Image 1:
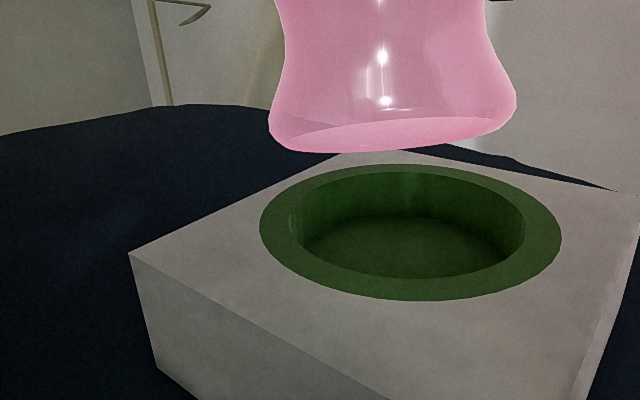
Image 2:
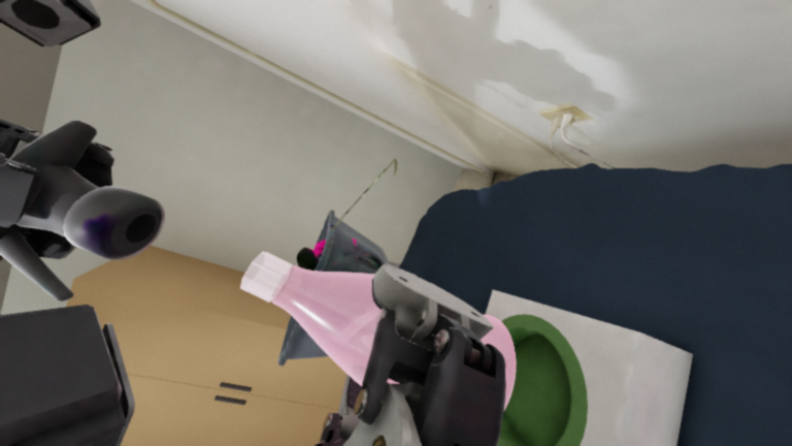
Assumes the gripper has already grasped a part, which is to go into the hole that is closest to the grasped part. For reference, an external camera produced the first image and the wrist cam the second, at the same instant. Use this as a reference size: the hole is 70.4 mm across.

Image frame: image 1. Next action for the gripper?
Swing the part's rear end 5 deg to the right and 9 deg nearer to the camera, pivoting on its leading end. Shift the part 4.6 mm to the right and 2.0 mm nearer to the camera. Then slide it straight in.
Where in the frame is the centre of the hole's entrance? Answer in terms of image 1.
[402, 213]
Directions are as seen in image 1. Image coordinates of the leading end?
[388, 131]
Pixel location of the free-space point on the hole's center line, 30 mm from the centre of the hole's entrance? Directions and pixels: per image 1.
[405, 117]
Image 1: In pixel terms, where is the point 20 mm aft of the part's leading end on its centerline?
[383, 60]
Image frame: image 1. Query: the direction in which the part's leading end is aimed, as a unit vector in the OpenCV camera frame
[0.11, 0.96, 0.26]
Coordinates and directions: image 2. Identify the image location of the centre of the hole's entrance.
[519, 383]
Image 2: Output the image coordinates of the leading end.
[482, 372]
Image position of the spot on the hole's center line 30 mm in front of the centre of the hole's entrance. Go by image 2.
[481, 373]
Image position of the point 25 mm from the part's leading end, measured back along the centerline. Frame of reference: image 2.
[448, 356]
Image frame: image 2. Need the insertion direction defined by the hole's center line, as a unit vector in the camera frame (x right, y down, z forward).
[0.89, 0.37, 0.27]
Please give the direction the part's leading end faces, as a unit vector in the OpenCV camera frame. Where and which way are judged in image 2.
[0.89, 0.44, 0.11]
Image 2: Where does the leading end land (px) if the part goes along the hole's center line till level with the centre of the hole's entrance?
[513, 380]
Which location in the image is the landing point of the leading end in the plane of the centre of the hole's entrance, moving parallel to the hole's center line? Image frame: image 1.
[387, 210]
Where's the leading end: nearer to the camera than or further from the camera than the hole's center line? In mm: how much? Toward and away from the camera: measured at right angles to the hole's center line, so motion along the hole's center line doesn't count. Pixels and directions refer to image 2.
5.0 mm further
